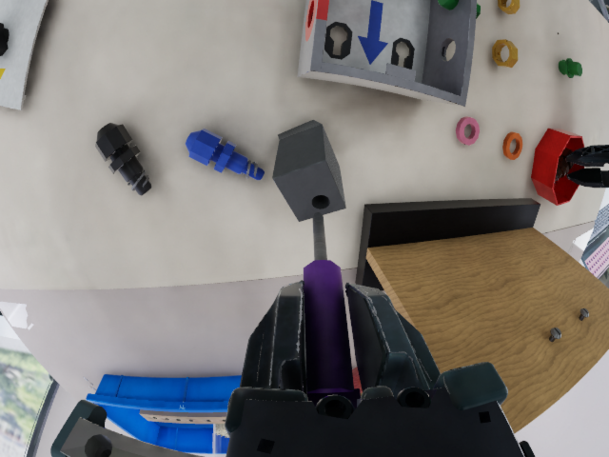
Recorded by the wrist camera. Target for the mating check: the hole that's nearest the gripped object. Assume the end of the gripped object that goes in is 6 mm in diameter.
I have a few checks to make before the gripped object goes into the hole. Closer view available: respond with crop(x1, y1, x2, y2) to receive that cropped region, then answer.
crop(260, 180, 360, 280)
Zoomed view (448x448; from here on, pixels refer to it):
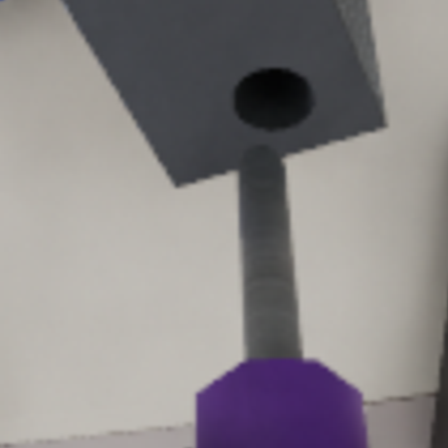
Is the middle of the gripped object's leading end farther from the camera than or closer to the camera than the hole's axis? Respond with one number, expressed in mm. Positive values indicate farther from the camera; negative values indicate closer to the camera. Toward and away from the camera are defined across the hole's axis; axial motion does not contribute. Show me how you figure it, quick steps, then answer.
Leading end at (260, 154), hole at (273, 100)
Gap along the axis ≈ 10.2 mm
Pushed straight in, it lands at (258, 100)
Its miss has a component of 0.1 px farther from the camera
Scale that way ≈ 5.82 px/mm
Offset = 0.1 / 5.82 = 0.0 mm
=> 0.0
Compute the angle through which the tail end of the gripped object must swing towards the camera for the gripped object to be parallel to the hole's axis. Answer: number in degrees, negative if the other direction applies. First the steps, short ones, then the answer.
If it were straight, the gripped object would be seen about 43° from end-on
It's seen about 37° from end-on
Its tail end leans 43 - 37 = 6° closer to the camera, so its leading end points farther from the camera
=> -6
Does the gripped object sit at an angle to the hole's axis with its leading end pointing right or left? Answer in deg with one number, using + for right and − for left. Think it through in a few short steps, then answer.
Leading end at (260, 154)
30 mm back along its center line: (271, 327)
If it were straight, that would be at (265, 348)
The difference has a component of 6.7 px right
At about 9.45 px/mm, that's 6.7 / 9.45 = 0.7 mm
Its tail end leans asin(0.7 / 30) = 1° that way, so its leading end points left
=> -1
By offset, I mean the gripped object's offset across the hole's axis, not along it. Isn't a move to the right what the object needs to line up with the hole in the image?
Yes
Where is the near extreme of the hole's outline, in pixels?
(272, 68)
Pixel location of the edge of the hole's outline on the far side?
(274, 130)
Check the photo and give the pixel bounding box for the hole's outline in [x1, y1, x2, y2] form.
[232, 68, 314, 130]
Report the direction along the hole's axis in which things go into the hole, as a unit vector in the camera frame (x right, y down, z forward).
[0.01, -0.72, 0.69]
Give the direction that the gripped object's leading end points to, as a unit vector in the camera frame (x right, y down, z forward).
[0.00, -0.64, 0.77]
